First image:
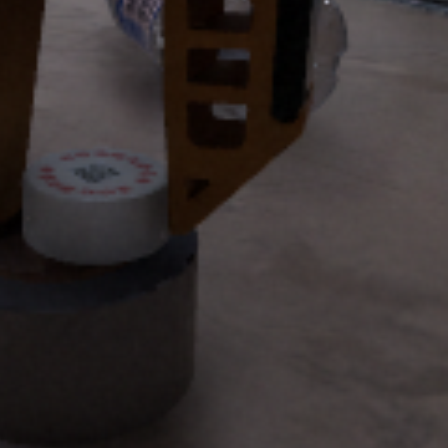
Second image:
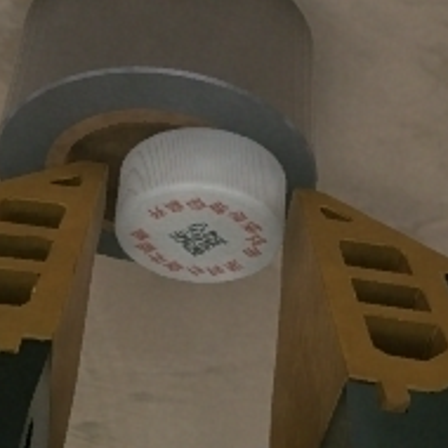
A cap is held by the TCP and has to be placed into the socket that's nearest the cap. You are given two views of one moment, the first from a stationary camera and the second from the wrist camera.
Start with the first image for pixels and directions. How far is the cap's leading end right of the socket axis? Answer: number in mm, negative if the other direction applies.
+9
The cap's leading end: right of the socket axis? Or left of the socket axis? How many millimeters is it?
Right, 9 mm
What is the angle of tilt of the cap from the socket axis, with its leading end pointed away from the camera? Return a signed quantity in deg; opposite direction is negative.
-2
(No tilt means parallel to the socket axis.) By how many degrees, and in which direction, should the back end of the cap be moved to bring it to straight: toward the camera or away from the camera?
2°, toward the camera
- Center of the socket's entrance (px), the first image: x=52, y=233
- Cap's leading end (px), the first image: x=96, y=230
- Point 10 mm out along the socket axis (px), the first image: x=50, y=188
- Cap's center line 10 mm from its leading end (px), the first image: x=96, y=185
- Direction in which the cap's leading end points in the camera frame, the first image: [-0.08, 0.93, 0.35]
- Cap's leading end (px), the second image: x=202, y=181
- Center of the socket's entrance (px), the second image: x=153, y=180
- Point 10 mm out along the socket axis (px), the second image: x=149, y=225
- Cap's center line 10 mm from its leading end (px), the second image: x=199, y=225
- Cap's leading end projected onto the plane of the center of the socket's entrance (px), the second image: x=202, y=179
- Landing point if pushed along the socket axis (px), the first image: x=96, y=233
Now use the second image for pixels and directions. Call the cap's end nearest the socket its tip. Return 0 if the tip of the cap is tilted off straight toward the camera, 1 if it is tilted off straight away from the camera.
1
